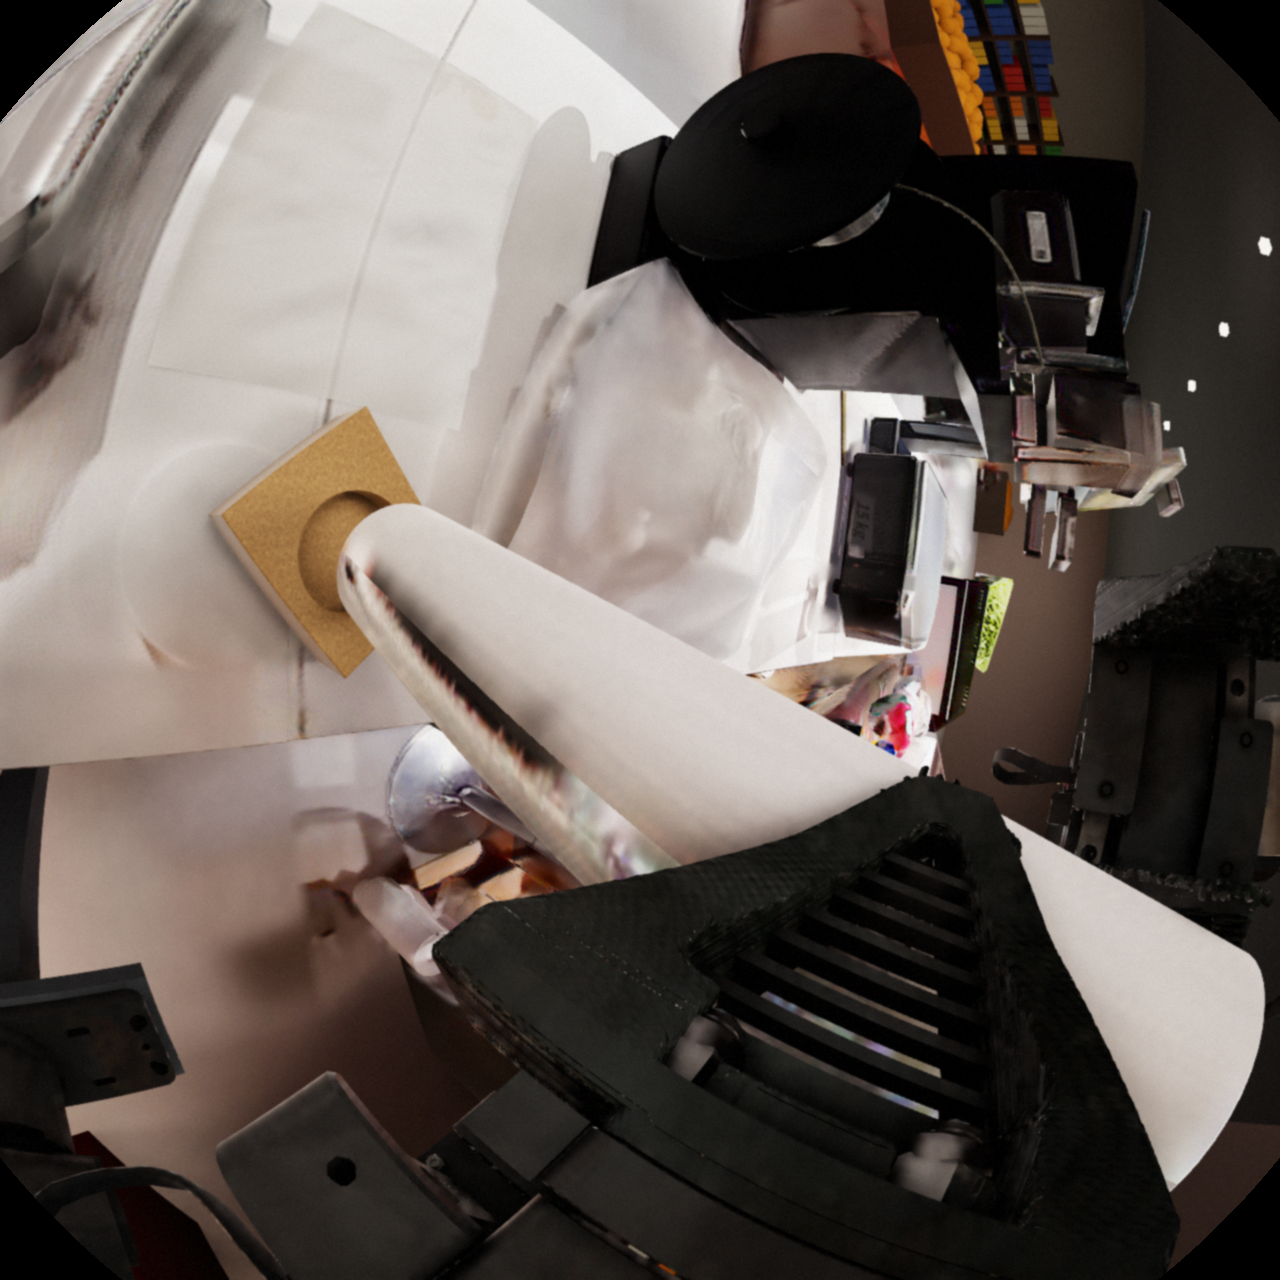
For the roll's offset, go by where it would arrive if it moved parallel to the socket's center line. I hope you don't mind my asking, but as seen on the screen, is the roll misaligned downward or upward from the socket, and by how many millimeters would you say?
Downward, 3 mm
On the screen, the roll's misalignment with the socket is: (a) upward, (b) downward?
(b) downward
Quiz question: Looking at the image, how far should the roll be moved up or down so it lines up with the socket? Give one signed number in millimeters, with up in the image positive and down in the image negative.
+3 mm
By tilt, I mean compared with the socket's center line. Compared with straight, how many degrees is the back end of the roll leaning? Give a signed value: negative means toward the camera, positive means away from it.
-5°
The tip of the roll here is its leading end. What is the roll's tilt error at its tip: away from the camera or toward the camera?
The tip is off by 5° away from the camera.
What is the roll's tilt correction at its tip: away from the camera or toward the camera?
The tip needs 5° toward the camera.
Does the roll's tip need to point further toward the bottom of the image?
Yes
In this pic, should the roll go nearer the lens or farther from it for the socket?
Nearer
